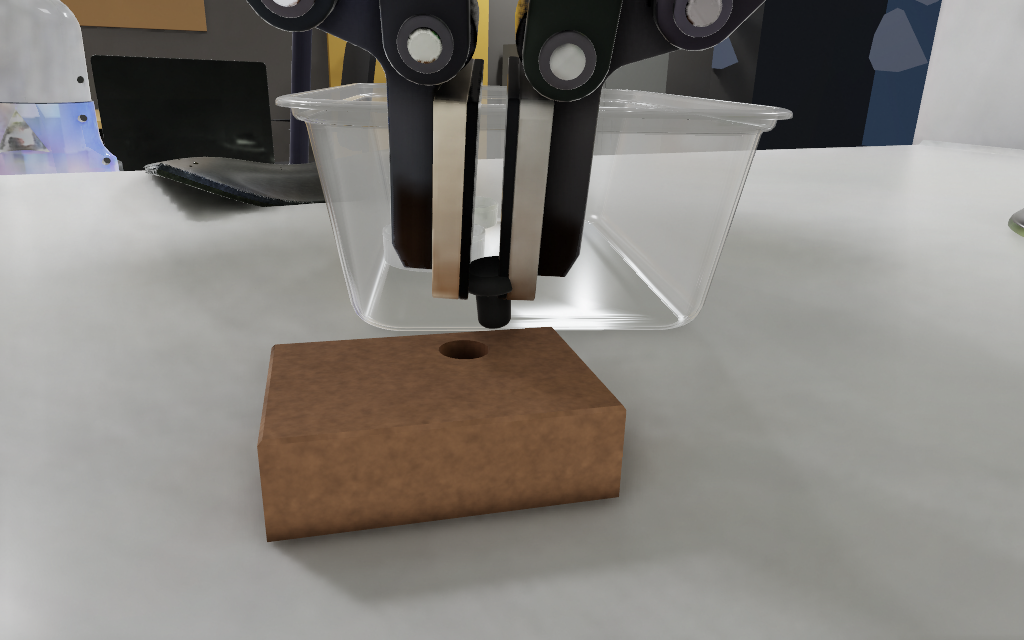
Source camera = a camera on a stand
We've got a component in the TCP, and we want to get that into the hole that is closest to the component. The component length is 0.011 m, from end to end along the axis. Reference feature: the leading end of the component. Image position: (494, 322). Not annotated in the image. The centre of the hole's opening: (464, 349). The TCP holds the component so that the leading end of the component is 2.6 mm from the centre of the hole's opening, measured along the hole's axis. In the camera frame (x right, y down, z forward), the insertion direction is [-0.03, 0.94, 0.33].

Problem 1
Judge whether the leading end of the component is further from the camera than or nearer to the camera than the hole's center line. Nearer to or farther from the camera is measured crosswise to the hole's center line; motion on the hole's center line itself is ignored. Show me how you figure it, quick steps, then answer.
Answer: Lower end at (494, 322), hole at (464, 349)
Gap along the axis ≈ 2.6 mm
Pushed straight in, it lands at (494, 335)
Its miss has a component of 13.7 px further from the camera
Scale that way ≈ 2.03 px/mm
Offset = 13.7 / 2.03 = 6.7 mm
So: Further

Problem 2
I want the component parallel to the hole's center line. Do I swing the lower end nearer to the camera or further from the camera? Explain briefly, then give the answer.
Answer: Lower end at (494, 322)
10 mm back along its center line: (491, 272)
If it were straight, that would be at (495, 268)
The difference has a component of 2.7 px nearer to the camera
At about 1.52 px/mm, that's 2.7 / 1.52 = 1.8 mm
Its back end leans asin(1.8 / 10) = 10° that way, so its lower end points further from the camera
So: Nearer

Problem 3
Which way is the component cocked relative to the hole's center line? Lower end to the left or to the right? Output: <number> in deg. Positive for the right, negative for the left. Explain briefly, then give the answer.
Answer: Lower end at (494, 322)
10 mm back along its center line: (491, 272)
If it were straight, that would be at (495, 268)
The difference has a component of 4.3 px to the left
At about 5.72 px/mm, that's 4.3 / 5.72 = 0.8 mm
Its back end leans asin(0.8 / 10) = 5° that way, so its lower end points to the right
So: +5
